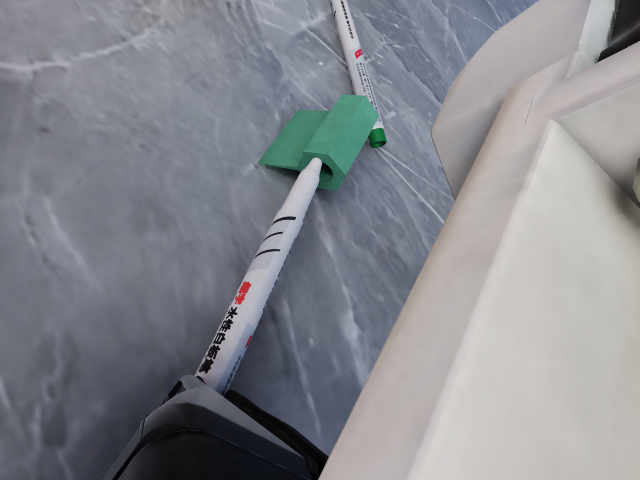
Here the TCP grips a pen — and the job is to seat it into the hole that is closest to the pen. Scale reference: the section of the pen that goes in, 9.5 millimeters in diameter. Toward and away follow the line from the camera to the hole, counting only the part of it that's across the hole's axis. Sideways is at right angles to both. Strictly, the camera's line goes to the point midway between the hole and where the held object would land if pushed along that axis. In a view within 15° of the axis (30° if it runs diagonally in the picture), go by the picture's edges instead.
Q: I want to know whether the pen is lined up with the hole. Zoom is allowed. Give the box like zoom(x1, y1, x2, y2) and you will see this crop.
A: zoom(250, 120, 360, 230)
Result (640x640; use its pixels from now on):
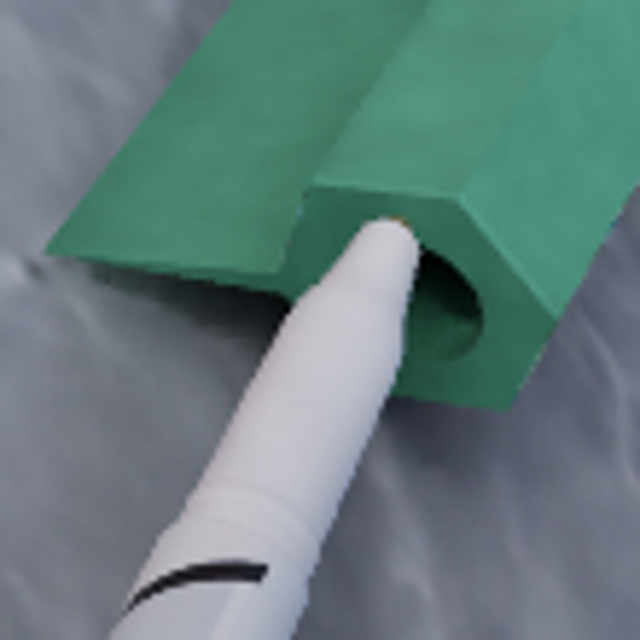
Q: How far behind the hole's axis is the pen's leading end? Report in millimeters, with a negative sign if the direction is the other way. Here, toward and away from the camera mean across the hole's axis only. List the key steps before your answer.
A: Leading end at (401, 219), hole at (410, 300)
Gap along the axis ≈ 0.4 mm
Pushed straight in, it lands at (404, 216)
Its miss has a component of 67.5 px toward the viewer
Scale that way ≈ 9.71 px/mm
Offset = 67.5 / 9.71 = 7.0 mm
Answer: -7.0
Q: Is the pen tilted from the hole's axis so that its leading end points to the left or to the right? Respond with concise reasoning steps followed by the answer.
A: Leading end at (401, 219)
30 mm back along its center line: (246, 542)
If it were straight, that would be at (207, 523)
The difference has a component of 43.4 px to the right
At about 16.22 px/mm, that's 43.4 / 16.22 = 2.7 mm
Its tail end leans asin(2.7 / 30) = 5° that way, so its leading end points to the left
Answer: Left
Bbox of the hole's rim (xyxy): [339, 237, 483, 361]
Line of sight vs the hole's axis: 49 degrees
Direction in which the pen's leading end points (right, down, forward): [0.32, -0.77, 0.55]
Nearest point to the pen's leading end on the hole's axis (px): (408, 304)
